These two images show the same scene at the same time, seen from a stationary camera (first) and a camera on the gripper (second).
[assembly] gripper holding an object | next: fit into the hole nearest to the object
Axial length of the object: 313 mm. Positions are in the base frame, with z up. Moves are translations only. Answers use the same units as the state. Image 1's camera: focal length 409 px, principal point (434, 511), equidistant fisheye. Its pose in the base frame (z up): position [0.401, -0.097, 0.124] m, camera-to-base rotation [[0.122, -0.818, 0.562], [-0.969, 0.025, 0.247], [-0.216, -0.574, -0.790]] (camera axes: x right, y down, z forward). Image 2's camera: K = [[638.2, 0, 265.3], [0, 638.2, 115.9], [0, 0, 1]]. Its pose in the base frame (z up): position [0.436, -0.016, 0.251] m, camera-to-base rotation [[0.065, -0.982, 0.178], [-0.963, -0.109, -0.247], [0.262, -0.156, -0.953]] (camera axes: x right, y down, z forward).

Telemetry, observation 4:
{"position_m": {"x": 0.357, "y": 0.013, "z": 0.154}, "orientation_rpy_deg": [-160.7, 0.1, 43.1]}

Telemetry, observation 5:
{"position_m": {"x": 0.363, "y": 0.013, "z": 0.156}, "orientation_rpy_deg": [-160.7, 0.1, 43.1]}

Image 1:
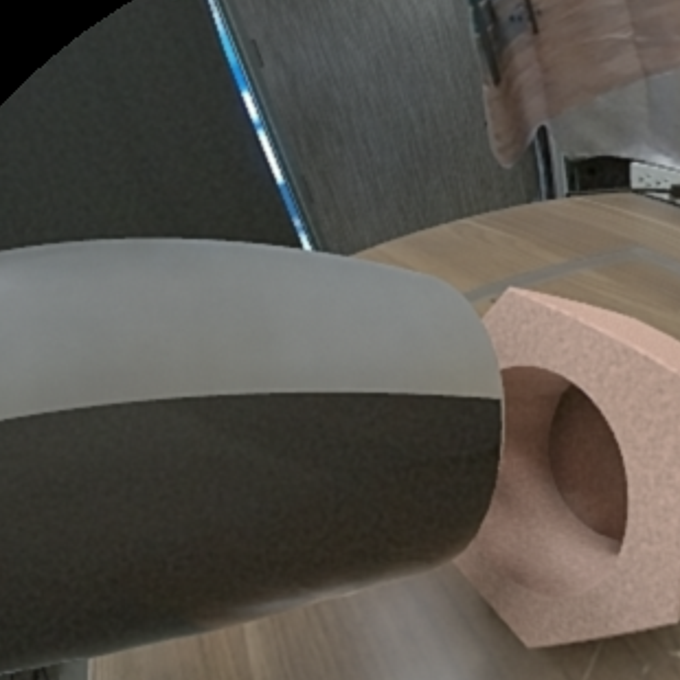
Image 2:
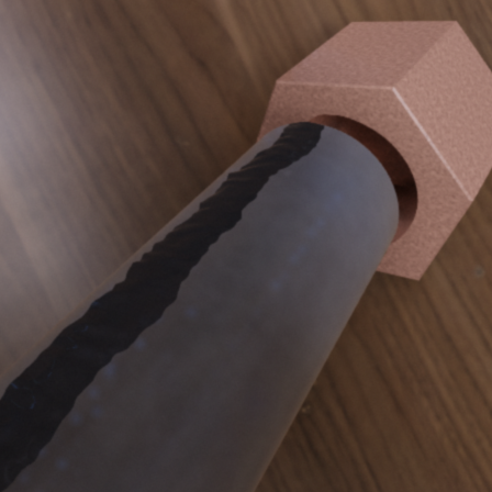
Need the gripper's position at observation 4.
{"x": 0.357, "y": 0.013, "z": 0.154}

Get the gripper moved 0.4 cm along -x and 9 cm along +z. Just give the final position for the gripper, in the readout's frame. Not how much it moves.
{"x": 0.359, "y": 0.013, "z": 0.246}
